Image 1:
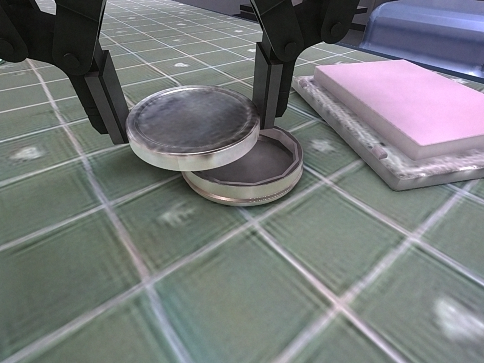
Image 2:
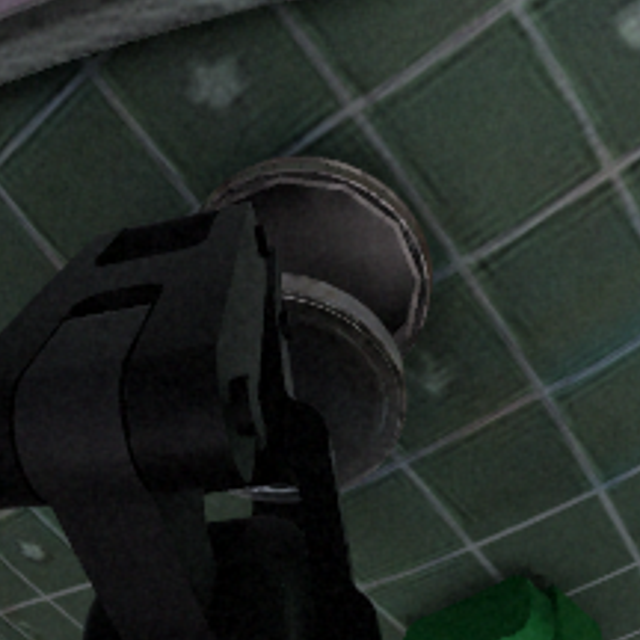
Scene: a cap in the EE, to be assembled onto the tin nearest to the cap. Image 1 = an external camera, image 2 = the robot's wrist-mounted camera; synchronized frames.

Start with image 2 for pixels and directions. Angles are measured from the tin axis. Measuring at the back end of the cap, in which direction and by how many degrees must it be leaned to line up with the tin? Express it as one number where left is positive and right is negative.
+4°
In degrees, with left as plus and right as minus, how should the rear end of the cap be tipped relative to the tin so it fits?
+4°
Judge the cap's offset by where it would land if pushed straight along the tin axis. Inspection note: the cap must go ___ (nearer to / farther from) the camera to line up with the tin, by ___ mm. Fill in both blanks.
Nearer to, 25.0 mm
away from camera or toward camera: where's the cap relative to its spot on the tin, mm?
away from camera, 25.0 mm
